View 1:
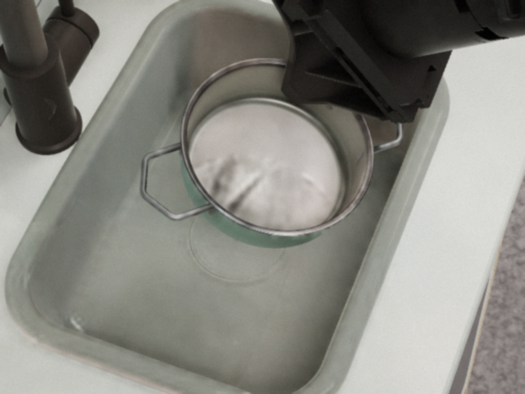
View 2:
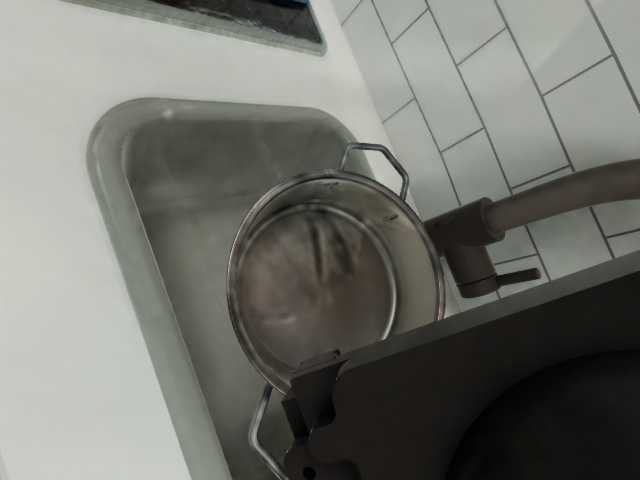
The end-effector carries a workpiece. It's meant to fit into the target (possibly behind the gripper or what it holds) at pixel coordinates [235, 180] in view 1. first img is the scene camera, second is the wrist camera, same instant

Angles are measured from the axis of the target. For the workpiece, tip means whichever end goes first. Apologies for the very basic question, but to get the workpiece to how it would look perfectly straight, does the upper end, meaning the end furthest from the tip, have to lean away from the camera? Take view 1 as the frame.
Yes
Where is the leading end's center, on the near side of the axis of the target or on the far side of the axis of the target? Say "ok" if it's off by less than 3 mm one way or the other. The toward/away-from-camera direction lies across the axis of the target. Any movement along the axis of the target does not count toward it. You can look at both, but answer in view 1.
Near side
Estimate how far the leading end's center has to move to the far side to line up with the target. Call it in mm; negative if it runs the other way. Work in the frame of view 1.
11
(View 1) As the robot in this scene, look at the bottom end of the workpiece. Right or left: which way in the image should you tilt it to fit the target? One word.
right
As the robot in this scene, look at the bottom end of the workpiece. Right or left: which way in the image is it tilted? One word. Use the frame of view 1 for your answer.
left
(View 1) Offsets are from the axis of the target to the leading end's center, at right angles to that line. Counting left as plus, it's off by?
-16 mm
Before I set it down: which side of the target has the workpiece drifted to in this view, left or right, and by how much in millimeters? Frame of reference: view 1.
Right, 16 millimeters
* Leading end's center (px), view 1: (265, 171)
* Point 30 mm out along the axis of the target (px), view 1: (232, 148)
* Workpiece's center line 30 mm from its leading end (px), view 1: (278, 144)
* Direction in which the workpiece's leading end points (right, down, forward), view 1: [-0.22, 0.43, 0.88]
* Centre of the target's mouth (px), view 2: (322, 289)
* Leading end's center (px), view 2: (321, 288)
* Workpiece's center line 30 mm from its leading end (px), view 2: (350, 280)
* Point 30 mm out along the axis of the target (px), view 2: (358, 279)
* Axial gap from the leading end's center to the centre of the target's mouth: 23 mm
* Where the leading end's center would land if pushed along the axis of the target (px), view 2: (296, 296)
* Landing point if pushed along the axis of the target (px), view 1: (266, 195)
